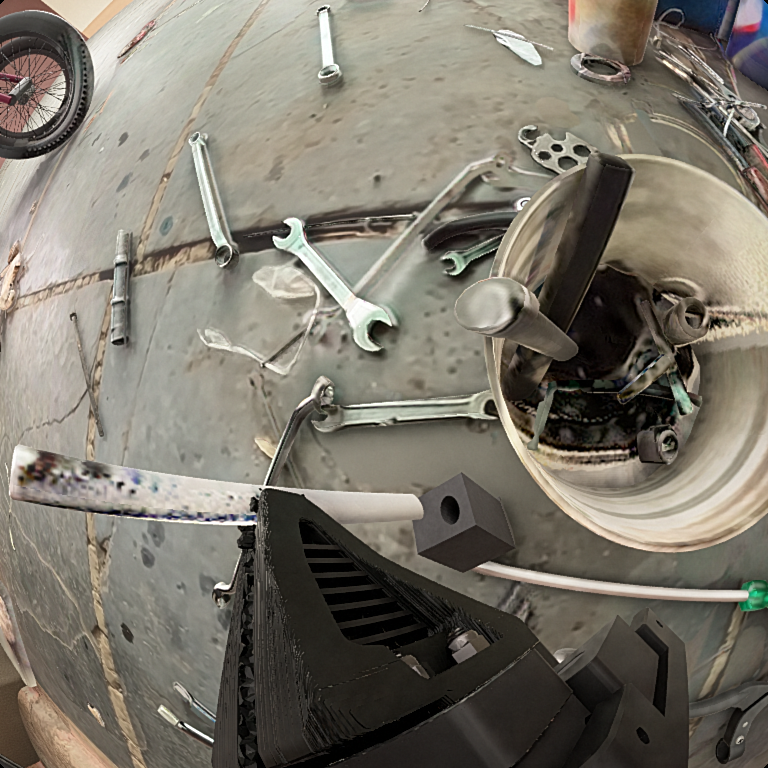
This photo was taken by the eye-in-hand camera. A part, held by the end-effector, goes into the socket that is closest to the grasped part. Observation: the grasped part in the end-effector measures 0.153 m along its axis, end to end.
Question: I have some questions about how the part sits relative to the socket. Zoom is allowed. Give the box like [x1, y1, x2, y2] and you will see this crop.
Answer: [320, 430, 470, 580]
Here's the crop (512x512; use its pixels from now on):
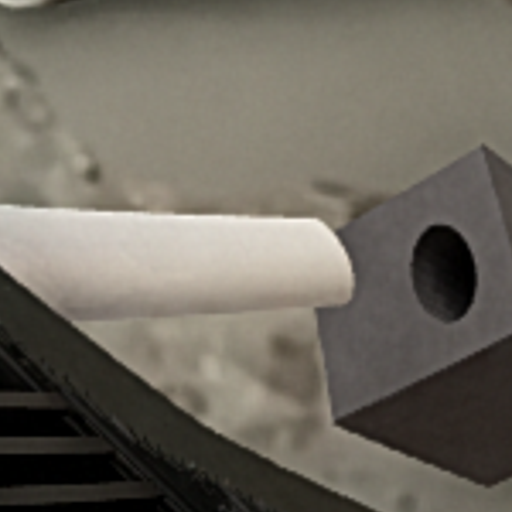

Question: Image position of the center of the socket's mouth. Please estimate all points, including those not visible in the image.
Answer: [443, 272]

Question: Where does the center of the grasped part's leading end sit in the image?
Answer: [329, 261]

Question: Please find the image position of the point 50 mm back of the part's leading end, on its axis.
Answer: [71, 264]

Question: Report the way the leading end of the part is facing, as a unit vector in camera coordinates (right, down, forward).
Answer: [0.60, 0.25, 0.76]

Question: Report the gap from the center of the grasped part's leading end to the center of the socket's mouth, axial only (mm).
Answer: 20.4 mm

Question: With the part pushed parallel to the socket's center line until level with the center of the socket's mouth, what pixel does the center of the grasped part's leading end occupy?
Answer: [413, 309]

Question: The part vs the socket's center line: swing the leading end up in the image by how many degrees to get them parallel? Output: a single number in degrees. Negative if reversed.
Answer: -16.1

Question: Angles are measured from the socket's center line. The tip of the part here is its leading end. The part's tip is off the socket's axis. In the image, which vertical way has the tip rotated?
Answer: Up

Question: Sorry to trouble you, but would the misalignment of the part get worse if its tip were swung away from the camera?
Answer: Yes

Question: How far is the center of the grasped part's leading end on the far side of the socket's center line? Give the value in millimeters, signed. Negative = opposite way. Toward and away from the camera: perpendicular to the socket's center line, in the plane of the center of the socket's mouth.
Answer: 1.0

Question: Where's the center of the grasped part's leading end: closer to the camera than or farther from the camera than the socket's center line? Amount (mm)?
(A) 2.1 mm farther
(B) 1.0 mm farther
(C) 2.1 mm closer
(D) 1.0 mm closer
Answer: B
